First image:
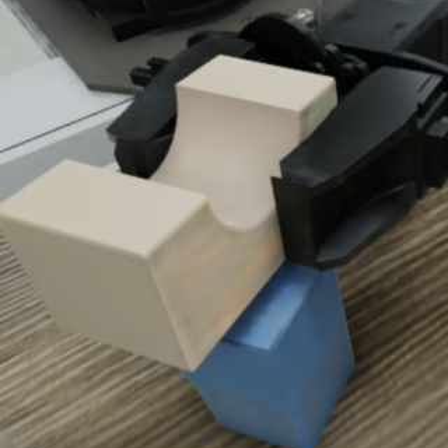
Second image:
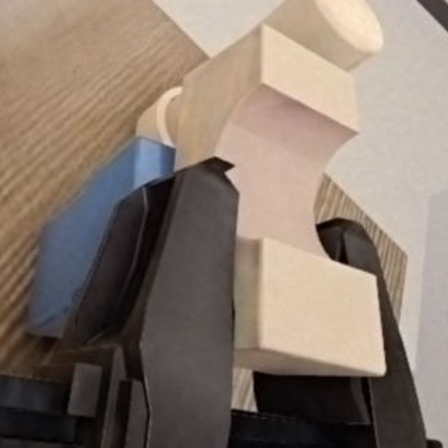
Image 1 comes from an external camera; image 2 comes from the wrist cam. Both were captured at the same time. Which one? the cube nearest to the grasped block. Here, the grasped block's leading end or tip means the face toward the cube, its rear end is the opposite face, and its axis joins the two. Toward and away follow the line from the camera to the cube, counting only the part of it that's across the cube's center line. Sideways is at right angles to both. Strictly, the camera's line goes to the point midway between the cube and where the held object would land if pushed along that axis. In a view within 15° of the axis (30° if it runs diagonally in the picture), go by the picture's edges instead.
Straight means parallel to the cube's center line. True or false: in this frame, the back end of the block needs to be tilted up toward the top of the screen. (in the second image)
True
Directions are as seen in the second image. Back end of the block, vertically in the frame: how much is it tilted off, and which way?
7°, down
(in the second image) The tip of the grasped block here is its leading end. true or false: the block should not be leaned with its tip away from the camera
true
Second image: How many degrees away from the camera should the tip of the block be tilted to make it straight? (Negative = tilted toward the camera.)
-4°
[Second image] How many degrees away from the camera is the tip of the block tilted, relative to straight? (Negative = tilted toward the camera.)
4°
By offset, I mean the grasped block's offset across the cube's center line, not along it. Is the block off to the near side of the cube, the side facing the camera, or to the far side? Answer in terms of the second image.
far
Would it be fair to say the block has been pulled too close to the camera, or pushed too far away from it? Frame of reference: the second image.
pushed
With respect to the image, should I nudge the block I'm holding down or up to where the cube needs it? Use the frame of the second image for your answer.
up
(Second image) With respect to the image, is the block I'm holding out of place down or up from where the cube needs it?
down
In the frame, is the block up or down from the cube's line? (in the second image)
It's down from the line in the frame.
